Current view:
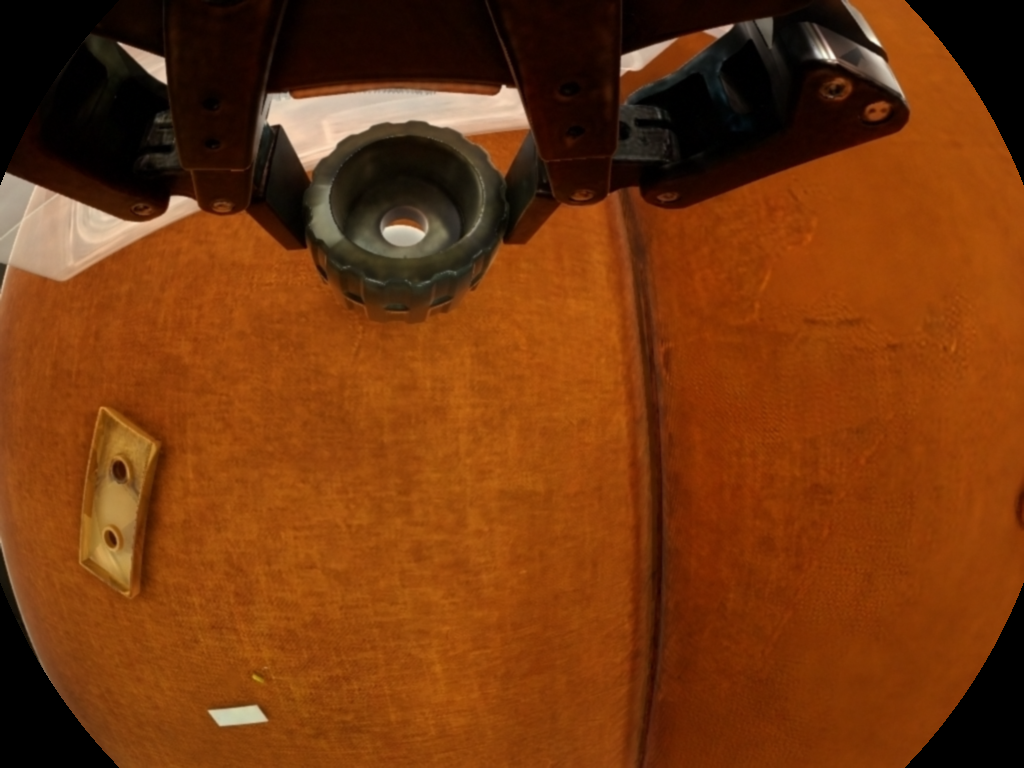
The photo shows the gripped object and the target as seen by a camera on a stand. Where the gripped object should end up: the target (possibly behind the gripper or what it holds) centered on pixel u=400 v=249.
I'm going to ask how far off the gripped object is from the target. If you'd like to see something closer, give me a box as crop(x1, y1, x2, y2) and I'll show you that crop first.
crop(260, 90, 550, 380)
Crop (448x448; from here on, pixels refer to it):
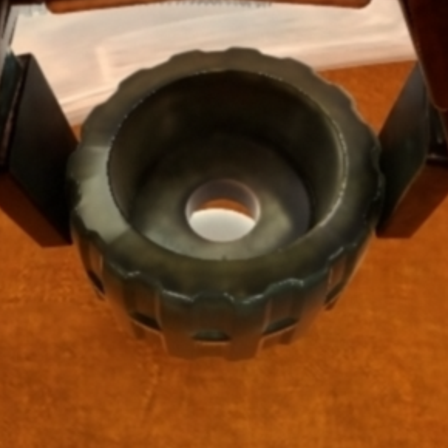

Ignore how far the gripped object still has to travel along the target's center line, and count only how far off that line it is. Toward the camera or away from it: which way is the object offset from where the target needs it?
Toward

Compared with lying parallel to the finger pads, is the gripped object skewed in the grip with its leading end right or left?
Left

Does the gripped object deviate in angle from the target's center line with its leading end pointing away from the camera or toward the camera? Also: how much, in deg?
0 degrees
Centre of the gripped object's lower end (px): [221, 230]
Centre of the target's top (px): [217, 247]
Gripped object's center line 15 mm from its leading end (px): [224, 196]
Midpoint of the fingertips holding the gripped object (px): [230, 197]
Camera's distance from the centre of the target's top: 14.4 cm
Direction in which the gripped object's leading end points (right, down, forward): [-0.29, 0.10, 0.95]
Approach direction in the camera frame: [-0.31, 0.11, 0.95]
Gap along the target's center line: 12.6 mm
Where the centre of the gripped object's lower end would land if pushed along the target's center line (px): [218, 255]
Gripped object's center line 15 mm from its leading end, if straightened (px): [225, 196]
